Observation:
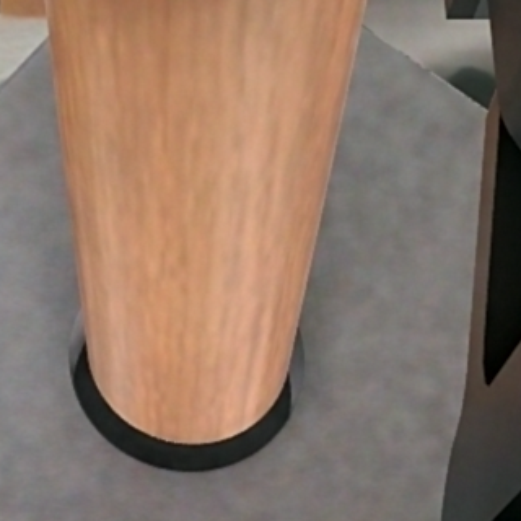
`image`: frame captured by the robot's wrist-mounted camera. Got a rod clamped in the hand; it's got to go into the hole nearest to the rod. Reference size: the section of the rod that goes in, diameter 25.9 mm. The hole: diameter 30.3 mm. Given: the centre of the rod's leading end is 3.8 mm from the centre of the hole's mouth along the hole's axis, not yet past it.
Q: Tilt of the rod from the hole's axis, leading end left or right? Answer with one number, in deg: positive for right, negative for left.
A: 2
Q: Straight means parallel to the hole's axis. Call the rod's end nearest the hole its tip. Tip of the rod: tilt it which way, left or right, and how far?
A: 2° to the left
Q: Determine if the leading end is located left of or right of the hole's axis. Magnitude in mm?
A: Right, 0.1 mm
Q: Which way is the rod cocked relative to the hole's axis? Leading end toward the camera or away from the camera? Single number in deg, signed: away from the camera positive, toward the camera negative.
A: -7
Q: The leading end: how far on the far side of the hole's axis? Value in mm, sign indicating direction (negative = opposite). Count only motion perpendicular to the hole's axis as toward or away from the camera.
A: -0.2
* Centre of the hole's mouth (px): [186, 356]
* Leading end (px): [188, 349]
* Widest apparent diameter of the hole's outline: 236 px
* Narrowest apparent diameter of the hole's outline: 224 px
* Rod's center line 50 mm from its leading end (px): [199, 142]
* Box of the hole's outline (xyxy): [69, 246, 304, 471]
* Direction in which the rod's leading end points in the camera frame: [0.00, 0.53, 0.85]
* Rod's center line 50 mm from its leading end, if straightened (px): [210, 198]
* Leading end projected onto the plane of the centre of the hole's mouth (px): [187, 357]
